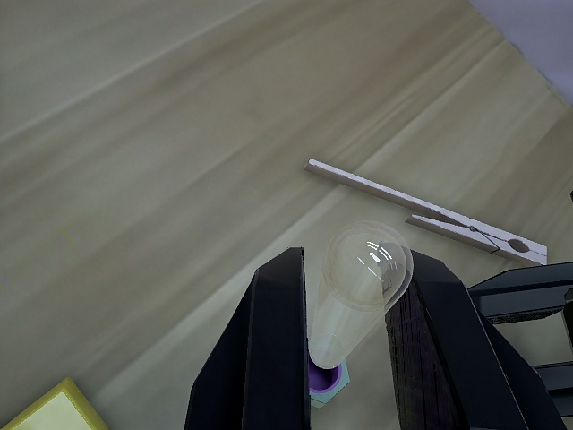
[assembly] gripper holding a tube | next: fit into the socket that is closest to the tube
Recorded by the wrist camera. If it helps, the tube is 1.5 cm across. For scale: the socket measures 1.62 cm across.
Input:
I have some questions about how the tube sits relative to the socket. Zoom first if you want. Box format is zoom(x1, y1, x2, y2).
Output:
zoom(270, 310, 390, 430)
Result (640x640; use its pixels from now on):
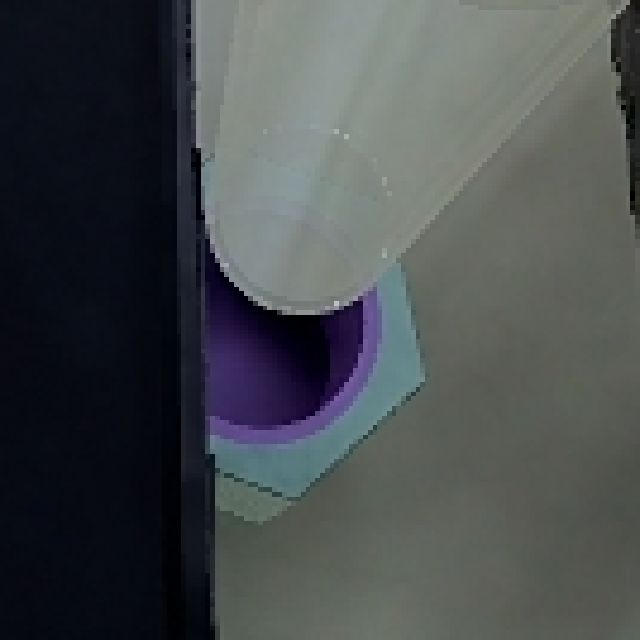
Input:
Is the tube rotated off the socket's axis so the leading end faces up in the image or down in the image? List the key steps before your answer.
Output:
Leading end at (302, 215)
50 mm back along its center line: (338, 139)
If it were straight, that would be at (353, 106)
The difference has a component of 33.7 px down in the image
At about 16.72 px/mm, that's 33.7 / 16.72 = 2.0 mm
Its back end leans asin(2.0 / 50) = 2° that way, so its leading end points up in the image
=> Up
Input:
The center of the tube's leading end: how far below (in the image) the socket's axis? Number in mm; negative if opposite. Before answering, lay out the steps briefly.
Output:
Leading end at (302, 215), socket at (260, 318)
Gap along the axis ≈ 3.2 mm
Pushed straight in, it lands at (300, 220)
Its miss has a component of 97.7 px up in the image
Scale that way ≈ 13.21 px/mm
Offset = 97.7 / 13.21 = 7.4 mm
=> -7.4
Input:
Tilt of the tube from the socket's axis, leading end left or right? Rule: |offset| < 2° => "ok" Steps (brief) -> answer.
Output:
Leading end at (302, 215)
50 mm back along its center line: (338, 139)
If it were straight, that would be at (353, 106)
The difference has a component of 16.5 px left
At about 16.51 px/mm, that's 16.5 / 16.51 = 1.0 mm
Its back end leans asin(1.0 / 50) = 1° that way, so its leading end points right
=> ok
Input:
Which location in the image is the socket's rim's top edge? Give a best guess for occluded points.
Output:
(257, 210)
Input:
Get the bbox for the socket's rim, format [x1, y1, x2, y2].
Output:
[155, 211, 364, 428]
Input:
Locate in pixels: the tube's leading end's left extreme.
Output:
(205, 215)
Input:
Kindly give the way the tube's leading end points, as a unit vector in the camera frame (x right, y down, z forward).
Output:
[0.03, 0.34, 0.94]
